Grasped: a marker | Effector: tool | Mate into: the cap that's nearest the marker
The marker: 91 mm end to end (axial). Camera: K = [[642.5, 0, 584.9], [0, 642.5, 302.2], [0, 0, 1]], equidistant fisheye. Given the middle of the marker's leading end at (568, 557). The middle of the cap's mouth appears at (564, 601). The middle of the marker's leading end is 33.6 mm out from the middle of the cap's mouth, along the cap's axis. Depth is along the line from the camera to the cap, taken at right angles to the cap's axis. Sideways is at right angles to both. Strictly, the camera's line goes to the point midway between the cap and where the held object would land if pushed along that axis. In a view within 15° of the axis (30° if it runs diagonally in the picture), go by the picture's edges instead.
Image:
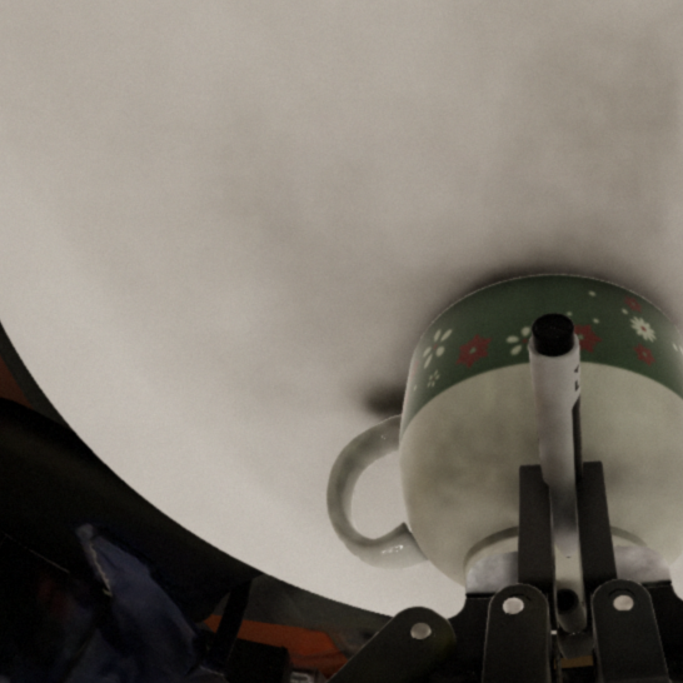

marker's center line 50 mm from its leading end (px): (561, 457)
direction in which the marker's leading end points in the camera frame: [0.01, 0.77, 0.63]
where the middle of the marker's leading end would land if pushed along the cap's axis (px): (588, 602)
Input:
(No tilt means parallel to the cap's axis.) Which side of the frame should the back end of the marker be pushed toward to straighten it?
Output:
Left
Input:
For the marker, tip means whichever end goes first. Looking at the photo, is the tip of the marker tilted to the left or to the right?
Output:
To the left.
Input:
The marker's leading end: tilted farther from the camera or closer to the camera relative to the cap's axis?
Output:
farther
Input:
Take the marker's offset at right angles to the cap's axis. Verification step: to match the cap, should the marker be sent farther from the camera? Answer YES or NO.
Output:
YES
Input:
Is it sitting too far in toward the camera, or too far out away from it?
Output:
Too far in toward the camera
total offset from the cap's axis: 8.4 mm
